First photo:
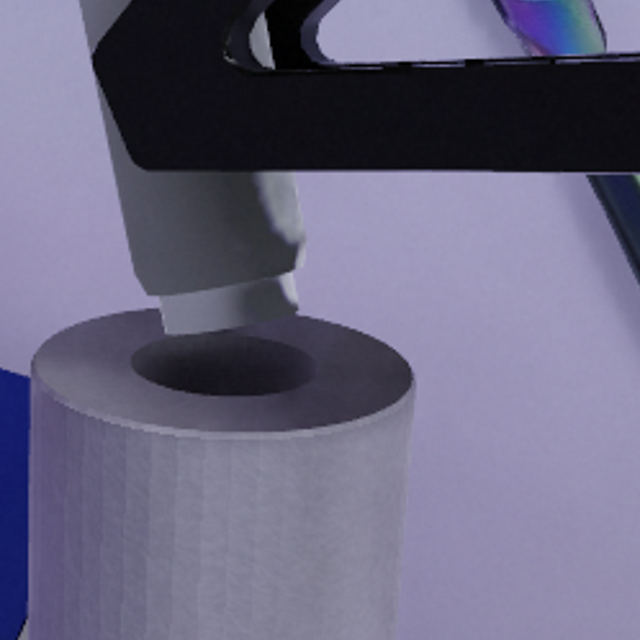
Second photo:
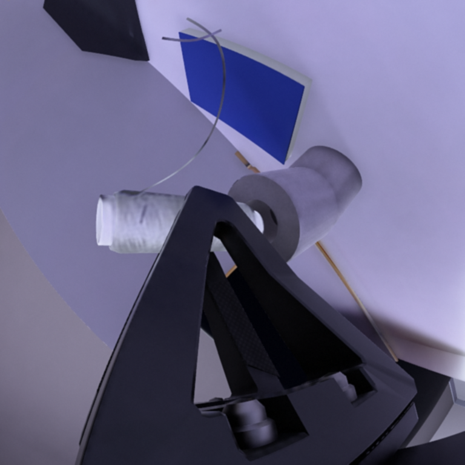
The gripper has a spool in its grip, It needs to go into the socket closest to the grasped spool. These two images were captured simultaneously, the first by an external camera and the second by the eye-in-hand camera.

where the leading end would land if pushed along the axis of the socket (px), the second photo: [258, 224]
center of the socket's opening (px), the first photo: [224, 363]
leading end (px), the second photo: [251, 227]
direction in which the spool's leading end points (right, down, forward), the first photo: [0.19, 0.97, 0.14]
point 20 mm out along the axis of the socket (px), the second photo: [222, 237]
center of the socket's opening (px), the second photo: [257, 223]
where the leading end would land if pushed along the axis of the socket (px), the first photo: [230, 365]
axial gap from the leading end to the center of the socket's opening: 5 mm
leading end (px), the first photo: [232, 322]
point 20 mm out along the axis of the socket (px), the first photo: [232, 181]

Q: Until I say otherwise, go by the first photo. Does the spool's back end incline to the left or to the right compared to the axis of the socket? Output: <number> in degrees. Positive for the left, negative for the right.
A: 13.6

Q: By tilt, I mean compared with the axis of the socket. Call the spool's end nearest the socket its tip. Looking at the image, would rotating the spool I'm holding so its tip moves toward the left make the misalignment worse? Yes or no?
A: No

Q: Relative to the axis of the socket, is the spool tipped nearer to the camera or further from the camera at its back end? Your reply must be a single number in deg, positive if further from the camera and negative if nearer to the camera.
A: 12.5

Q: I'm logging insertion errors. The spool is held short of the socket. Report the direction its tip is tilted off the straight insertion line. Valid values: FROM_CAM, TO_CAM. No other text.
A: TO_CAM

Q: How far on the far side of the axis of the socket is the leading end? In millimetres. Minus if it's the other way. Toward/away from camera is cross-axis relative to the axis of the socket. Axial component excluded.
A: 0
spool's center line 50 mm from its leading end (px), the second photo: [124, 221]
